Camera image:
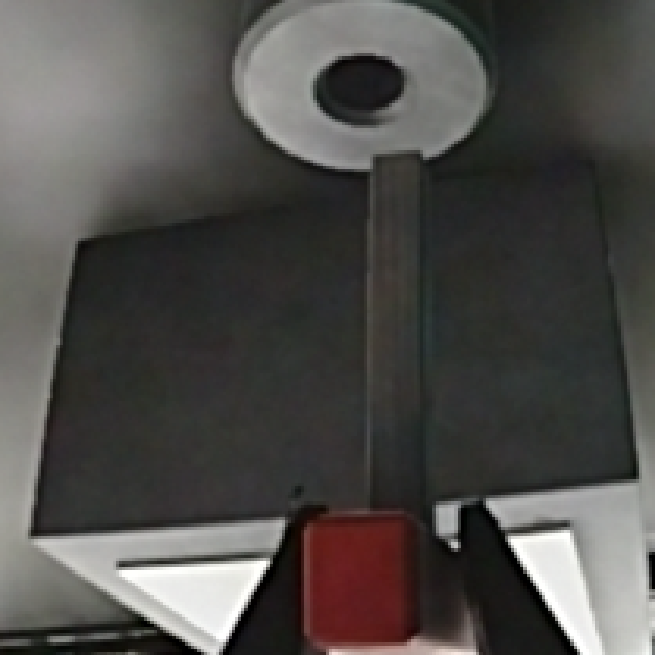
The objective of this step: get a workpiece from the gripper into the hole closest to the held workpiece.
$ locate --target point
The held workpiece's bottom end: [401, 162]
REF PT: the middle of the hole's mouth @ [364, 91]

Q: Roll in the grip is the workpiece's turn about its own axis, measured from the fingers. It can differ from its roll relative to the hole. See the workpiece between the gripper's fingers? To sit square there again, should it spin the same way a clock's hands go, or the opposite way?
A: It should spin the same way as a clock's hands, by 10.8°.
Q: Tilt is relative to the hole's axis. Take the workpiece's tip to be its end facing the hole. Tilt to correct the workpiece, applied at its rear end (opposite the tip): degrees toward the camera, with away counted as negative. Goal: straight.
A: 11.4°
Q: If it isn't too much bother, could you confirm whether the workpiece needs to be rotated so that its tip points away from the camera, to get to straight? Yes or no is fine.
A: Yes
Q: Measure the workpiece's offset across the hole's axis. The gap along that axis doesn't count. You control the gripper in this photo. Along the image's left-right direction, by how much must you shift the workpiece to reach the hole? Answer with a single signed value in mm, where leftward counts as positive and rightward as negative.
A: +6.0 mm
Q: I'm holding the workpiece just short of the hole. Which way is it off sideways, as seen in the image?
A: Right.
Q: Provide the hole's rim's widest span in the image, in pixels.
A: 99 px
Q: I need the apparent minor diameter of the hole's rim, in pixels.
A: 70 px
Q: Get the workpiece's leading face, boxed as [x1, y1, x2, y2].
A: [369, 146, 431, 177]
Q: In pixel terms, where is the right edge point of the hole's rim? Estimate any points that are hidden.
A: [414, 92]
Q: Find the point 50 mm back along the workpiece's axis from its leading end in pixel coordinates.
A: [402, 481]
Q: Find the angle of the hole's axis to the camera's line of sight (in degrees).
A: 45.0°
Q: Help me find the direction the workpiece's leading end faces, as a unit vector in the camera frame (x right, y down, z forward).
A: [-0.04, -0.93, 0.36]
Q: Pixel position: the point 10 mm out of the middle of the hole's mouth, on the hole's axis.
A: [363, 135]
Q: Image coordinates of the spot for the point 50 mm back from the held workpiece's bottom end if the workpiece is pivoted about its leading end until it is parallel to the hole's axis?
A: [405, 457]
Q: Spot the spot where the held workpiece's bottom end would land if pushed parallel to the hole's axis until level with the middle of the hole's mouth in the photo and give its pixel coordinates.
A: [401, 91]
